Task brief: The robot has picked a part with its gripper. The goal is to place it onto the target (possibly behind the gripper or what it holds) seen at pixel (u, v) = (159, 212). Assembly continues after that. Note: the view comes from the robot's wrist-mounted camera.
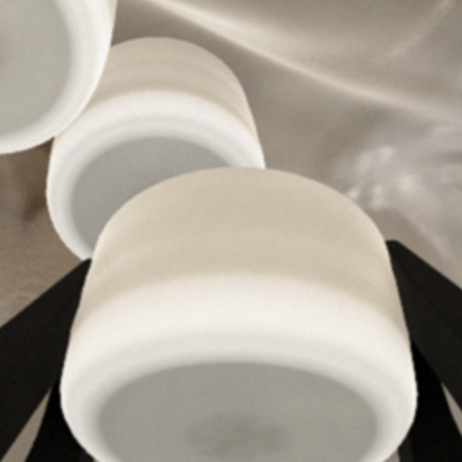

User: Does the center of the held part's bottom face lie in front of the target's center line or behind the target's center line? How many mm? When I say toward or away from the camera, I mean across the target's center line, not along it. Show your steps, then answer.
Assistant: Leading end at (241, 288), target at (159, 212)
Gap along the axis ≈ 33.7 mm
Pushed straight on, it lands at (219, 180)
Its miss has a component of 24.3 px toward the viewer
Scale that way ≈ 3.52 px/mm
Offset = 24.3 / 3.52 = 6.9 mm
Answer: in front, 6.9 mm
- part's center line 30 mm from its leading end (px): (237, 431)
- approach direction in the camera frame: [-0.14, -0.43, 0.89]
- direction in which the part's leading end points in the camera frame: [0.02, -0.44, 0.90]
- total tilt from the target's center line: 9 degrees
